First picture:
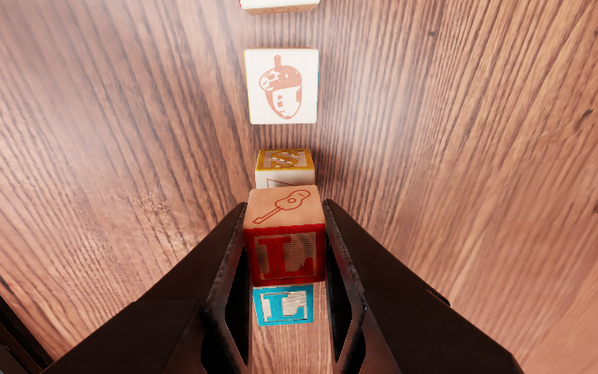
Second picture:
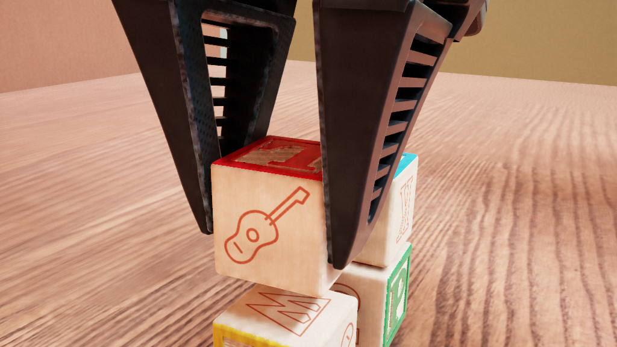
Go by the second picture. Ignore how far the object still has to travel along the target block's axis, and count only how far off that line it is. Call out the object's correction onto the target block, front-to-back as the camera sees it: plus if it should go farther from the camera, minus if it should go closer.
-1.3 mm
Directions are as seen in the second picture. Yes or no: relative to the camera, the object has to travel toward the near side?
Yes
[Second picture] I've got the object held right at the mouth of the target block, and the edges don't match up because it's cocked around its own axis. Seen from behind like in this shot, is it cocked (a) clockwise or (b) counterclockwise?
b
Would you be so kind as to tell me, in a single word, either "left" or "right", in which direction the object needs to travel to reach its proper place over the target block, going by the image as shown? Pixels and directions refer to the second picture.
left
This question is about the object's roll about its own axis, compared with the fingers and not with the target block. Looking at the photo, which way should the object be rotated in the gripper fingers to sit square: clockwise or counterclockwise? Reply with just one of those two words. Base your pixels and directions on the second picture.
clockwise
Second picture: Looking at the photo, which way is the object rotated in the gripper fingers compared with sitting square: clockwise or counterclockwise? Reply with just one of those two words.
counterclockwise
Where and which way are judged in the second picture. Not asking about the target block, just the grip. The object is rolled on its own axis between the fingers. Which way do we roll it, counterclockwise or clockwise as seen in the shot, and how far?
Clockwise, 2.4°
